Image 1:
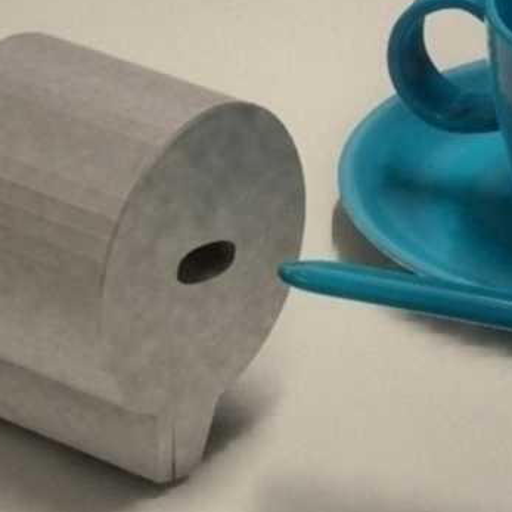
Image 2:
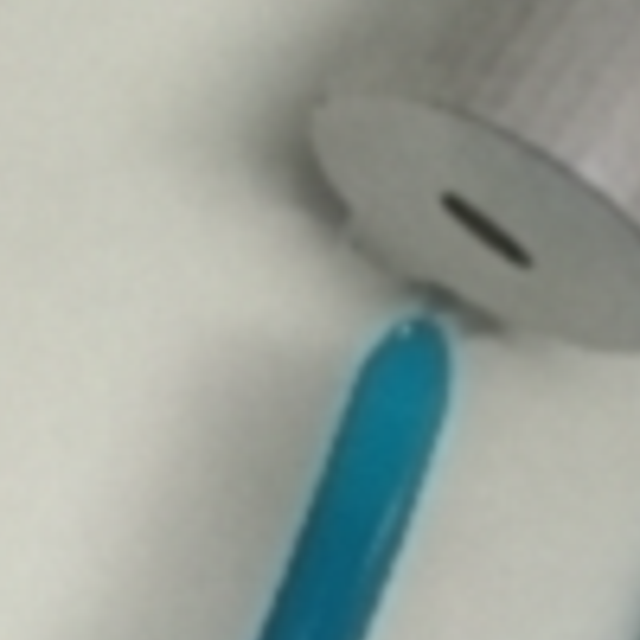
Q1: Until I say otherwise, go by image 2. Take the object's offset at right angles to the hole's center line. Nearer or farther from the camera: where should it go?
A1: farther
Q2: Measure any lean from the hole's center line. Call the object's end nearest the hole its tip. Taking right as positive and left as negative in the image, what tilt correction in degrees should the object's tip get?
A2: 13°
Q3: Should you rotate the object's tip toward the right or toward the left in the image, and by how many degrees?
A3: Toward the right, 13°
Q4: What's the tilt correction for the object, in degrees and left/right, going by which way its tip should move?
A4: 13° right
